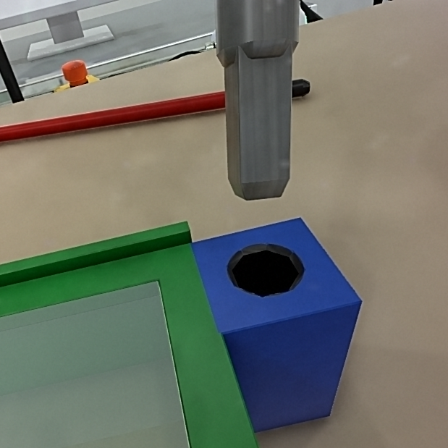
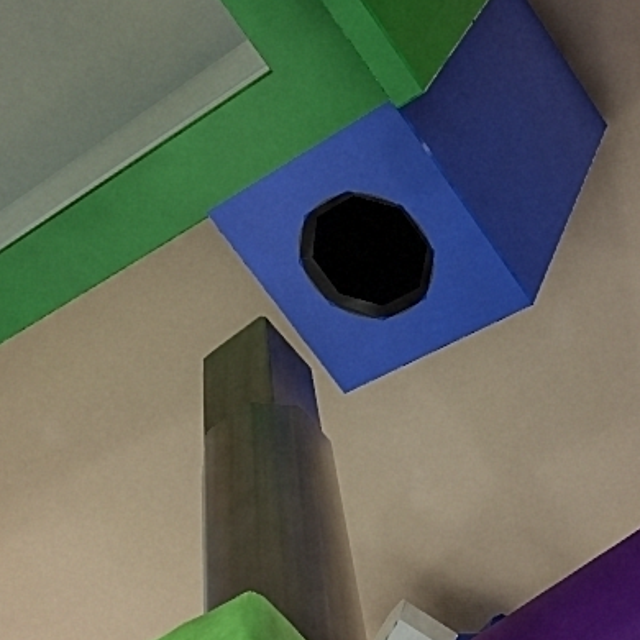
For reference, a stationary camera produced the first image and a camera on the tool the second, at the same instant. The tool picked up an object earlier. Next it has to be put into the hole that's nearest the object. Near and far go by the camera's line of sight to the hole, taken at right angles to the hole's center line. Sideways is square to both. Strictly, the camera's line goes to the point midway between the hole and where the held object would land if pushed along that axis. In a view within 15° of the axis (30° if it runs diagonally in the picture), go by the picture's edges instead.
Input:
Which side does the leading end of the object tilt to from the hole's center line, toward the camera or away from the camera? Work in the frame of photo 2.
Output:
Away

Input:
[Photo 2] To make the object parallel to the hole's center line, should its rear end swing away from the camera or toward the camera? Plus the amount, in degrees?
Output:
Away, 19°

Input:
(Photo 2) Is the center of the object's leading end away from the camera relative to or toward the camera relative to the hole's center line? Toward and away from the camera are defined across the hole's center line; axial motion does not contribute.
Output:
Away

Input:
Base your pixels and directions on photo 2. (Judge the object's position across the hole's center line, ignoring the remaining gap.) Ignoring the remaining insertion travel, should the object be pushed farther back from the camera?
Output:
No.

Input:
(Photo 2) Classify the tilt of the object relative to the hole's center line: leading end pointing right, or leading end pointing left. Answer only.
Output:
Left

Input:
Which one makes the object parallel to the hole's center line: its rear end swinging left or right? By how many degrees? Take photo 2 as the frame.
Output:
Left, 16°
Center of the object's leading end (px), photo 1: (257, 196)
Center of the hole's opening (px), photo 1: (264, 268)
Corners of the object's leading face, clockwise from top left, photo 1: (231, 195), (270, 191), (286, 197), (243, 202)
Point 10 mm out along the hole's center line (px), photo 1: (264, 232)
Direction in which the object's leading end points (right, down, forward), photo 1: [0.09, 0.95, 0.31]
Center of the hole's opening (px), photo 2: (365, 257)
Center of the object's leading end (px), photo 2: (255, 352)
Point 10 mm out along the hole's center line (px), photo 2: (337, 301)
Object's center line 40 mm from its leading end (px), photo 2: (277, 574)
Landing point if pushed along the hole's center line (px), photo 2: (323, 252)
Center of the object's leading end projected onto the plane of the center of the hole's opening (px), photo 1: (258, 284)
